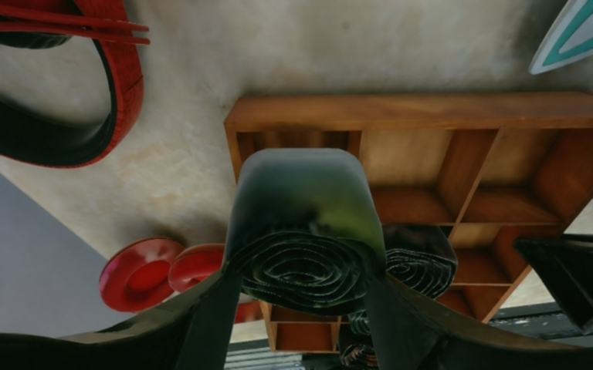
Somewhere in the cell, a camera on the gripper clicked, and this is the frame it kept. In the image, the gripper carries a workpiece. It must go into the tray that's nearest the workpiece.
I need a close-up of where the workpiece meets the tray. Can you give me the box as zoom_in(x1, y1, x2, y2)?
zoom_in(190, 80, 430, 320)
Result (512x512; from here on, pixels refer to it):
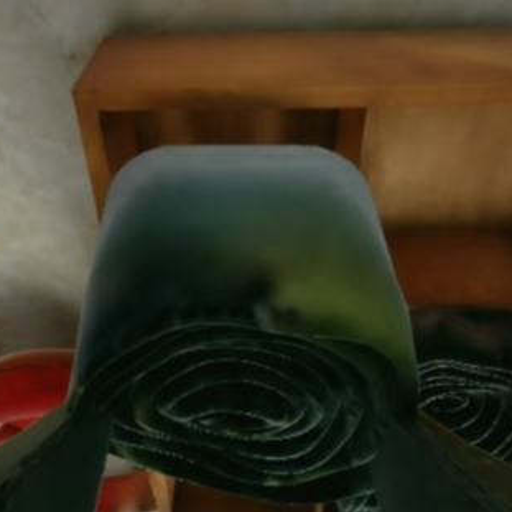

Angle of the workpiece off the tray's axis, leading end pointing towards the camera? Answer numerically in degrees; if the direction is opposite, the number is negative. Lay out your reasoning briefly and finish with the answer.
Leading end at [238, 247]
50 mm back along its center line: [236, 387]
If it were straight, that would be at [235, 375]
The difference has a component of 11.9 px away from the camera
At about 2.54 px/mm, that's 11.9 / 2.54 = 4.7 mm
Its back end leans asin(4.7 / 50) = 5° that way, so its leading end points towards the camera
Final answer: 5

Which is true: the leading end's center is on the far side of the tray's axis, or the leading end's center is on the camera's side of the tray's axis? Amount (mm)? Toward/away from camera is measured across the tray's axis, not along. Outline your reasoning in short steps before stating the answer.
Leading end at [238, 247], tray at [234, 218]
Gap along the axis ≈ 16.4 mm
Pushed straight in, it lands at [238, 217]
Its miss has a component of 2.0 px towards the camera
Scale that way ≈ 2.36 px/mm
Offset = 2.0 / 2.36 = 0.8 mm
Final answer: Camera's side, 0.8 mm
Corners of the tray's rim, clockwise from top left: [97, 110], [368, 106], [341, 304], [132, 303]
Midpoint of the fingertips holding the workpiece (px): [239, 385]
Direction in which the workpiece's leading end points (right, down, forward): [0.03, -0.67, 0.74]
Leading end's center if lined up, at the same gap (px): [233, 249]
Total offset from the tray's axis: 1.8 mm
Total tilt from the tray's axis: 5 degrees
